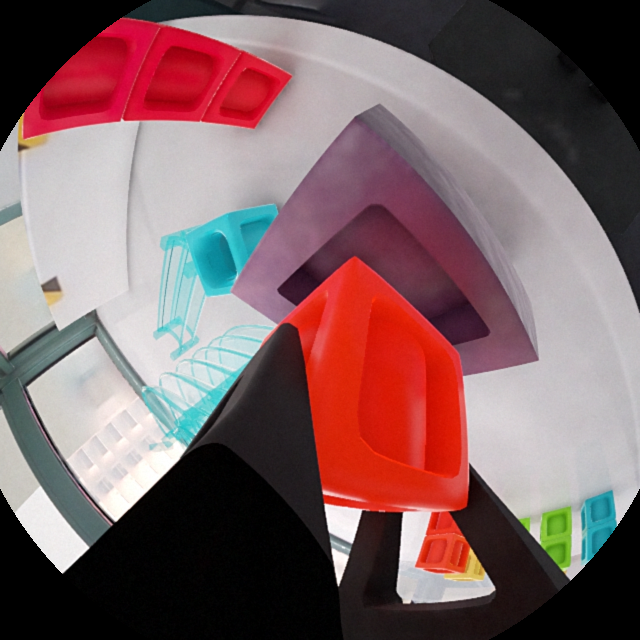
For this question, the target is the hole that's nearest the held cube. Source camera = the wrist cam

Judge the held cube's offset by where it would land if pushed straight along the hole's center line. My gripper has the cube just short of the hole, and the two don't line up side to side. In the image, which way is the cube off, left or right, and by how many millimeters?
Left, 2 mm
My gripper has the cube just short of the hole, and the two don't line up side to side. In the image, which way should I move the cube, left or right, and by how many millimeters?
Right, 2 mm
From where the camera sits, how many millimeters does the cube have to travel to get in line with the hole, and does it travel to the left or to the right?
2 mm, to the right
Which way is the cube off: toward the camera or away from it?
Away from the camera, 8 mm.
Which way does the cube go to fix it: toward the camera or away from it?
Toward the camera, 8 mm.
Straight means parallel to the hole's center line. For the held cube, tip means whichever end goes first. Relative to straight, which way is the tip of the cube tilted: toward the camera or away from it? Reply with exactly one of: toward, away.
away
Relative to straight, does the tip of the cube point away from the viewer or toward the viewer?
away
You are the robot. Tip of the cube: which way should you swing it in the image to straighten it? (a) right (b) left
a
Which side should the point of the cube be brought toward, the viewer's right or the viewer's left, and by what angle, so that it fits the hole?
The viewer's right, 8°
